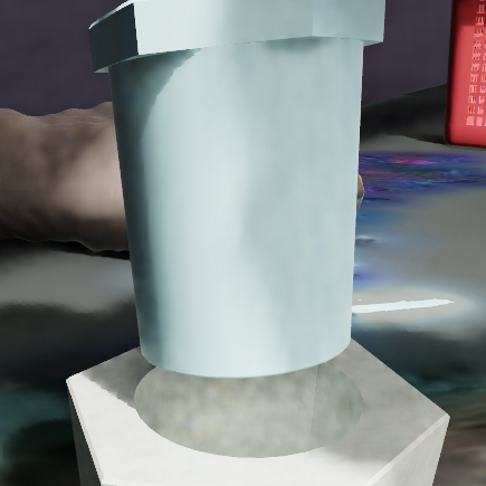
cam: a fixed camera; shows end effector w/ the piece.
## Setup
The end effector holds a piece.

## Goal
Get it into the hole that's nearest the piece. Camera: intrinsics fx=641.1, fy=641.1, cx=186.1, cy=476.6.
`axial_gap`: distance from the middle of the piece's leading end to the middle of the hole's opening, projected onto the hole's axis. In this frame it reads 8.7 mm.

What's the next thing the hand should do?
Tilt the piece's upper end 4.3° to the right and 6.9° nearer to the camera, pivoting on its lower end. Then slide it straight in.
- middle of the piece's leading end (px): [244, 343]
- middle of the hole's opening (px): [247, 394]
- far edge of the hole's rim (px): [249, 346]
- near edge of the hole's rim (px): [245, 457]
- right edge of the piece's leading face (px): [349, 337]
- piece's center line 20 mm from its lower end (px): [238, 199]
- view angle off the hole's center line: 61.4°
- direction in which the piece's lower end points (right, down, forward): [0.08, 0.87, 0.48]
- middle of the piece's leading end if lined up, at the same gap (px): [249, 343]
